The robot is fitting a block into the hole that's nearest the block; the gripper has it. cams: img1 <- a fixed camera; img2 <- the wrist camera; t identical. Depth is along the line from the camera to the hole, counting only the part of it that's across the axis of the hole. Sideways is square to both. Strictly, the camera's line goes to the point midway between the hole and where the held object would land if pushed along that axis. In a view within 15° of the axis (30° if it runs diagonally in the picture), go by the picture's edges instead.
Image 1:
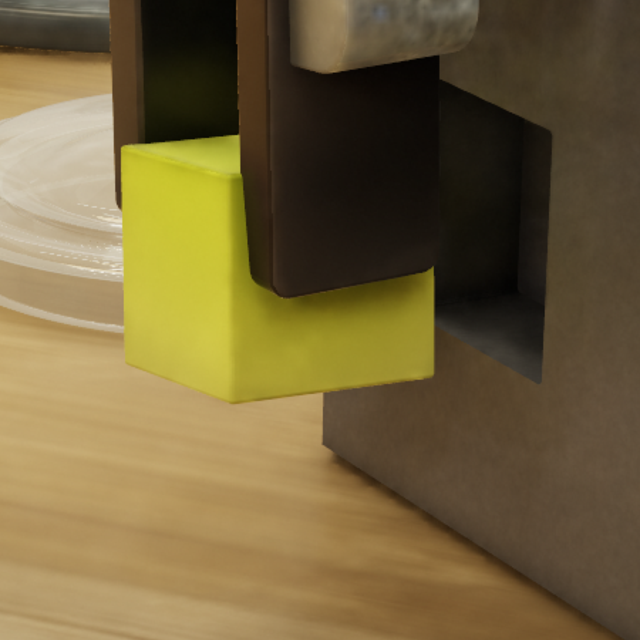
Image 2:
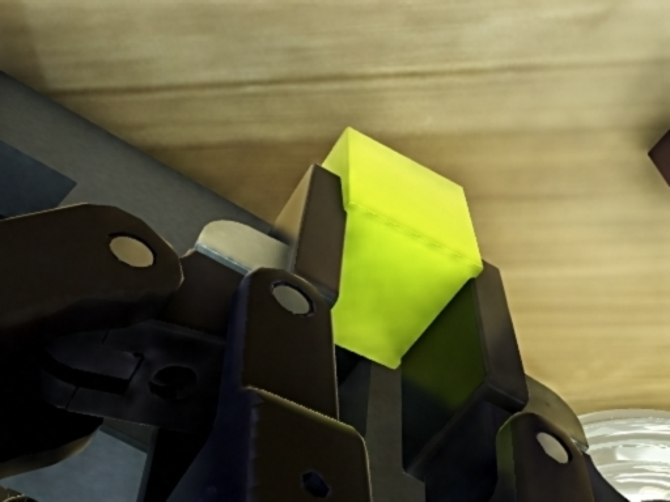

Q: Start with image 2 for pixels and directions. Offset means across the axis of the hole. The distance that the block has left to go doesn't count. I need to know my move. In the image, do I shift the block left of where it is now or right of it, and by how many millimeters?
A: Right of it, 2 mm
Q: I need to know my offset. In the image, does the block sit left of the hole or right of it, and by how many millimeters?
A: Left of it, 2 mm
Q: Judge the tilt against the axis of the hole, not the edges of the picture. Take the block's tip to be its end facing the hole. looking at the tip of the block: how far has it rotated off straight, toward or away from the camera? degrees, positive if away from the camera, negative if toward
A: +2°
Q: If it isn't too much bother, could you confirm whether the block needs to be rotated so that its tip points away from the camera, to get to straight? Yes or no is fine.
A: No
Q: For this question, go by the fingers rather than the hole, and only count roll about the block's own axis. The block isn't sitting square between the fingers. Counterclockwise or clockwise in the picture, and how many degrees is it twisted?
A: Counterclockwise, 6°
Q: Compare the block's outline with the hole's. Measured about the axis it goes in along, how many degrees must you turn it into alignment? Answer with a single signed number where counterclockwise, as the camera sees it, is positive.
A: -7 degrees
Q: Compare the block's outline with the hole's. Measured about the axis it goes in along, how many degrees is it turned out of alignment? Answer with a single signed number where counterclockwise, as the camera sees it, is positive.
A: +7 degrees
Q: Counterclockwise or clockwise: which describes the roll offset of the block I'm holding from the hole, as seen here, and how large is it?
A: Counterclockwise, 7°.
